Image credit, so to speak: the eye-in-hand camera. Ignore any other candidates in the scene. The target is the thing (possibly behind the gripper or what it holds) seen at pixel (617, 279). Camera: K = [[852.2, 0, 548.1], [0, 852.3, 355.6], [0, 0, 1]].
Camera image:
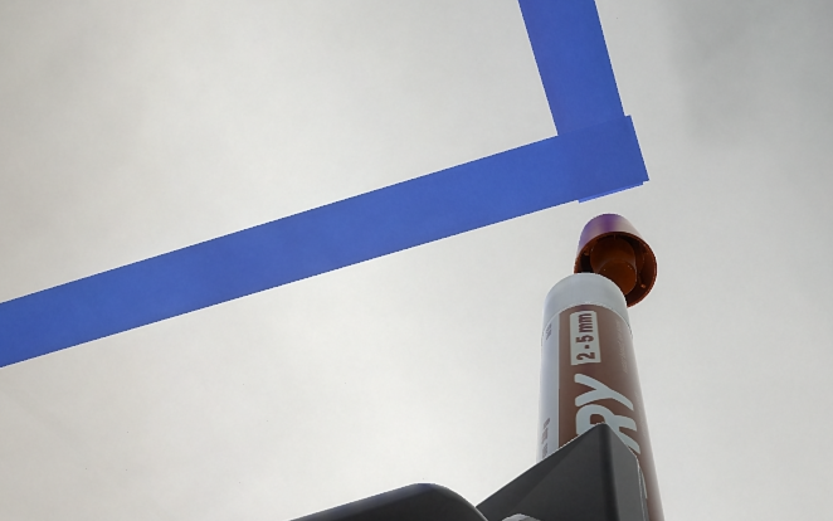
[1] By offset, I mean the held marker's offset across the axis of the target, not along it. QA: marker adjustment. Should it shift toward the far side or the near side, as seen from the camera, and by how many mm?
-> Near side, 0.7 mm
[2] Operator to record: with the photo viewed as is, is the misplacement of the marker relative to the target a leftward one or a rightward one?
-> Leftward
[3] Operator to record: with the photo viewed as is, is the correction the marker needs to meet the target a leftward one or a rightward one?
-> Rightward
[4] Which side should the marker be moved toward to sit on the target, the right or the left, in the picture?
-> right
